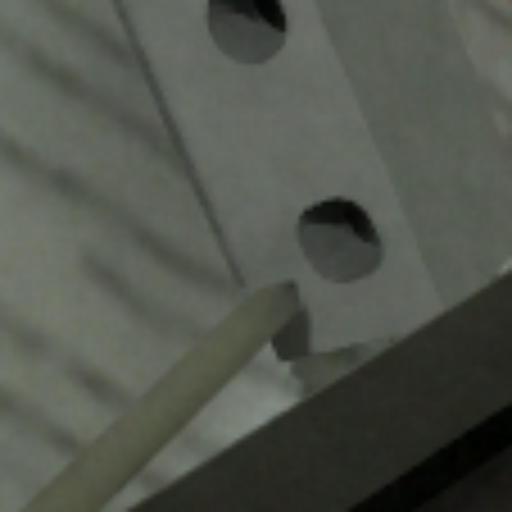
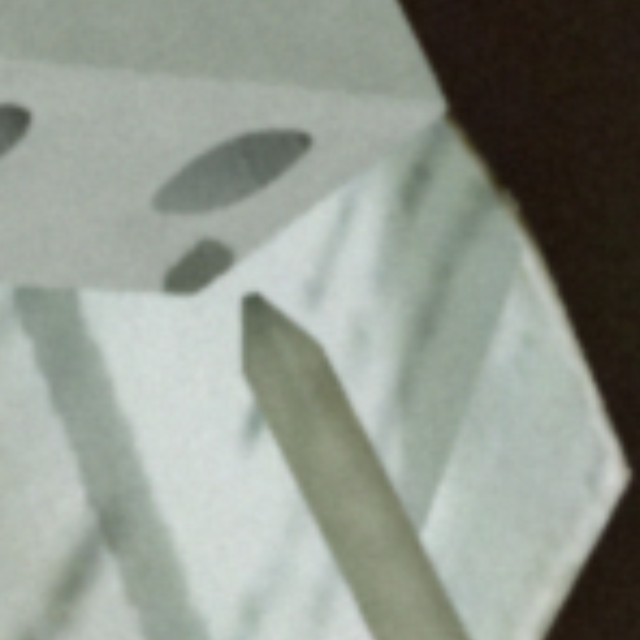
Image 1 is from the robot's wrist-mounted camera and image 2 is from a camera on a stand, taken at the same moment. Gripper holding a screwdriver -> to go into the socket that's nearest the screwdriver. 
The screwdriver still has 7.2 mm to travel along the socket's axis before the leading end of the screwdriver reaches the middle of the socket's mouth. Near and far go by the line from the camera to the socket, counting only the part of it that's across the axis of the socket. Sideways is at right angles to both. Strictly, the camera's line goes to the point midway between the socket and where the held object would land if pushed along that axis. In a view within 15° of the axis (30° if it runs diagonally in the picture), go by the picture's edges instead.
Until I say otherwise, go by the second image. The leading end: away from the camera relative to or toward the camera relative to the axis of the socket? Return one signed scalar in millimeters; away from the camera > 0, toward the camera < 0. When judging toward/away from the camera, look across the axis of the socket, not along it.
3.6

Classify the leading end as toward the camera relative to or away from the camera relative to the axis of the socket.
Away

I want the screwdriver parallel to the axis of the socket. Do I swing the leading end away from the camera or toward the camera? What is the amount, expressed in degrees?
0 degrees

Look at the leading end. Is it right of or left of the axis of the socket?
Left

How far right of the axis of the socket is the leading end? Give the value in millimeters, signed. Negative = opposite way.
-2.4
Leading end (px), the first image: (293, 284)
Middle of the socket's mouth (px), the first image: (339, 241)
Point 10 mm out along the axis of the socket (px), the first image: (305, 272)
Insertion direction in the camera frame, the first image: [0.56, -0.38, 0.74]
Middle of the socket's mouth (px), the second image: (231, 172)
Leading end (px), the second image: (249, 295)
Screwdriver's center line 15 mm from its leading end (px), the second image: (345, 485)
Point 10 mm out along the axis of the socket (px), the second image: (291, 300)
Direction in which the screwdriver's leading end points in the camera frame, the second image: [-0.40, -0.84, 0.37]
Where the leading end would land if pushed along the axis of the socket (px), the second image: (207, 204)
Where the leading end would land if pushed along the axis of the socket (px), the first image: (318, 261)

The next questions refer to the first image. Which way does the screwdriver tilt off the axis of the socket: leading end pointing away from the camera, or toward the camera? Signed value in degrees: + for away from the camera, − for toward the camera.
1
